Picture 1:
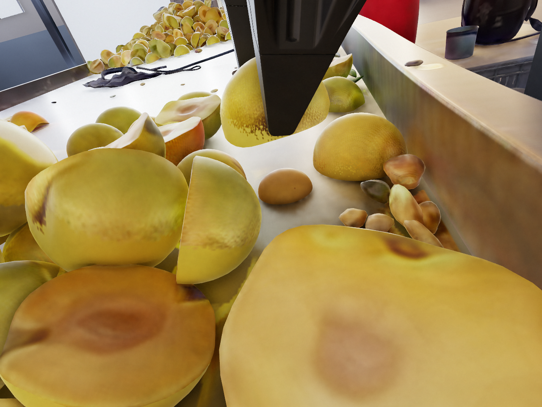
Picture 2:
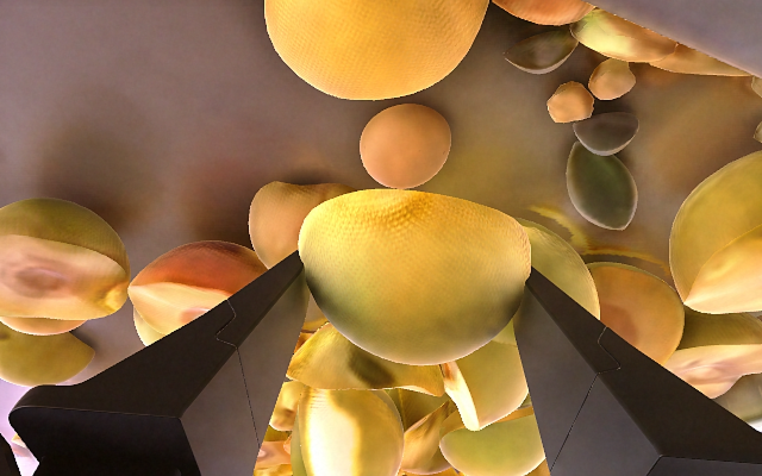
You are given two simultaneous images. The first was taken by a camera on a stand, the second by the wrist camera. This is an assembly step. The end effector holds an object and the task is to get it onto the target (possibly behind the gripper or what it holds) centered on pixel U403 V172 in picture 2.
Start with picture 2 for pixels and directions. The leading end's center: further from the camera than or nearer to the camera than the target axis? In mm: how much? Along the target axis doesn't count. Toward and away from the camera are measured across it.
Nearer, 2.6 mm
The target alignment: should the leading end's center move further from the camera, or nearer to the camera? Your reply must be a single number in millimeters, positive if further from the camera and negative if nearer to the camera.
2.6
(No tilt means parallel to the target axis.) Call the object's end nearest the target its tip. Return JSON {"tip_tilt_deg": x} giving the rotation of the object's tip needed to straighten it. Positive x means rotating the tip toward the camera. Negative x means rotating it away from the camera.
{"tip_tilt_deg": -4}
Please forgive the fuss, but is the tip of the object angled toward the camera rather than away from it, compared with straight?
Yes
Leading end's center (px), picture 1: (275, 119)
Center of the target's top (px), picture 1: (280, 172)
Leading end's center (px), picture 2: (412, 250)
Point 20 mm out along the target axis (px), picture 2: (401, 219)
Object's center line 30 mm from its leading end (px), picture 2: (408, 351)
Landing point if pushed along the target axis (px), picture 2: (414, 167)
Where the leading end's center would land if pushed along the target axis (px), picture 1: (286, 173)
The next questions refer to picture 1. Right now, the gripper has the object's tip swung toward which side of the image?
Right
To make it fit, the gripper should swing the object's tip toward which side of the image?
Left
